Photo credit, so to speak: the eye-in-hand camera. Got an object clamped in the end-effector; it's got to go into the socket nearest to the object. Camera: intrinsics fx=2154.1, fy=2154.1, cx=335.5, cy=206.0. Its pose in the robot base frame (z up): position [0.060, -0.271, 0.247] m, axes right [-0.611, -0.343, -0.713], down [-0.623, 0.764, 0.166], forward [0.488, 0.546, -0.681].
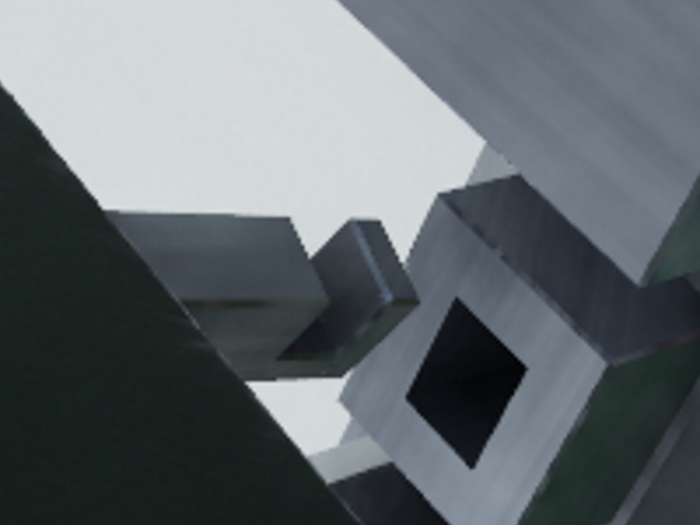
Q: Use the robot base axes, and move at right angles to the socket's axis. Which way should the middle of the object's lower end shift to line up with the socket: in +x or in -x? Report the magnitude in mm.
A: -x, 3.2 mm
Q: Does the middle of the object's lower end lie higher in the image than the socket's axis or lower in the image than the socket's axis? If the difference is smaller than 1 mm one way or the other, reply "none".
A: higher
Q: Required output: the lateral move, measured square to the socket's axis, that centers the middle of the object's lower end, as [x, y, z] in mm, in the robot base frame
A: [-3.2, 6.7, 0.0]
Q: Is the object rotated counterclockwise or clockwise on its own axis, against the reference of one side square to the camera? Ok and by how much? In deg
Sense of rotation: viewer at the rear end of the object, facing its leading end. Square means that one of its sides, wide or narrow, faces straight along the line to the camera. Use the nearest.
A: counterclockwise, 34 degrees
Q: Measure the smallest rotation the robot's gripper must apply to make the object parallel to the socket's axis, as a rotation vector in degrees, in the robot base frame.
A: [-8, -8, 0]
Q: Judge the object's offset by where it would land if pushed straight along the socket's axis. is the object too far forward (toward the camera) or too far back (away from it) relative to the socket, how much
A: too far forward, 3.6 mm
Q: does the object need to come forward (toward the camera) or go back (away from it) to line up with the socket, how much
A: back, 3.6 mm
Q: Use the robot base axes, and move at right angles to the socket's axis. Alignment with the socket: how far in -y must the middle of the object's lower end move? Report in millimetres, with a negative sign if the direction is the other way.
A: -6.7
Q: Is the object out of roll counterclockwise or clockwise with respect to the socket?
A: clockwise
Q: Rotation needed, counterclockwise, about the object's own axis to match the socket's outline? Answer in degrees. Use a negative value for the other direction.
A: 15
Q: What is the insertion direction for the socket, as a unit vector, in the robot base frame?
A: [0.00, 0.00, -1.00]
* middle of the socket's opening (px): (464, 383)
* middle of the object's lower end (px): (362, 298)
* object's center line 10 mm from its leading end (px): (228, 299)
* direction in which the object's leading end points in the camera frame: [0.73, 0.03, 0.68]
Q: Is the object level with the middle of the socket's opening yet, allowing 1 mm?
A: no
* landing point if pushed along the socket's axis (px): (473, 268)
